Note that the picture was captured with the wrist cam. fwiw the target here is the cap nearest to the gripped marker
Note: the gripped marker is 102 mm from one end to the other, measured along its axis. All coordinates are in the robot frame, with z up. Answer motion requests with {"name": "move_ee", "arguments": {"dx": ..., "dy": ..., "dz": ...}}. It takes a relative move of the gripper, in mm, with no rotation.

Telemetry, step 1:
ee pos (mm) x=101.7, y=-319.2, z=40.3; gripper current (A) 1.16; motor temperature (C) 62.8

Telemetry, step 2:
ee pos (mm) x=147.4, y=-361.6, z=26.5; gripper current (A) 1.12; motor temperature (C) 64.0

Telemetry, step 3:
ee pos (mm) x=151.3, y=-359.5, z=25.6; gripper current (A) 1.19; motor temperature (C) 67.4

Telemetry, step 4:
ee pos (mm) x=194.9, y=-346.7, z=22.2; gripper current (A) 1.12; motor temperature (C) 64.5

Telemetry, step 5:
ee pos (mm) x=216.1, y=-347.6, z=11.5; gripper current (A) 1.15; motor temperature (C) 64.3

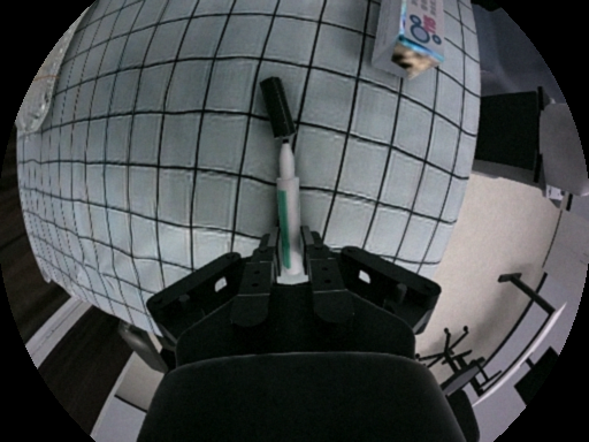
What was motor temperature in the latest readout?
64.3 C
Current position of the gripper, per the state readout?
x=216.1, y=-347.6, z=11.5
